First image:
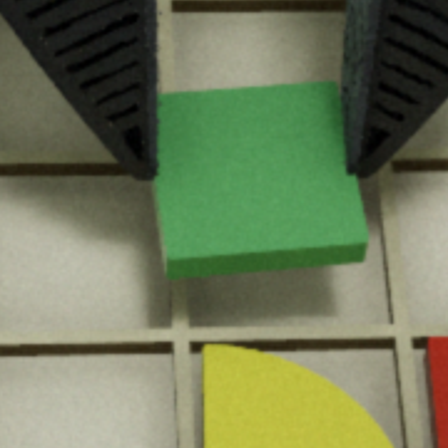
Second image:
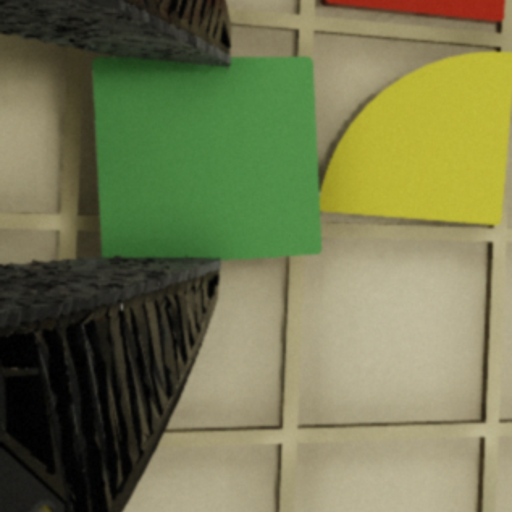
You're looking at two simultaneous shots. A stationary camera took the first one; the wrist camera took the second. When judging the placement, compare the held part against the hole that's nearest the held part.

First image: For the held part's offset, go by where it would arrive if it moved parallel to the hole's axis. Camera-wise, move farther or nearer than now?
Farther

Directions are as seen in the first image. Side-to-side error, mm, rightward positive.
-5 mm

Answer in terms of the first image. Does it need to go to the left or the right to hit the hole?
right

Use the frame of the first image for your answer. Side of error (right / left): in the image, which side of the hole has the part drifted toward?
Left

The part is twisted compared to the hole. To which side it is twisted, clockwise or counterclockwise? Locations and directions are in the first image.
Counterclockwise

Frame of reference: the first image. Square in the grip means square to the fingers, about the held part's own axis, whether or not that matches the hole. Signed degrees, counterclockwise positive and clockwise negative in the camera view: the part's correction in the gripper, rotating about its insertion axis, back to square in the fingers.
-5.3°

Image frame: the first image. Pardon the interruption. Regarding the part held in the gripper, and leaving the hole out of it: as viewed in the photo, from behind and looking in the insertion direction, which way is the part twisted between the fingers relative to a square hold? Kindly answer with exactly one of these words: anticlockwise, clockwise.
anticlockwise
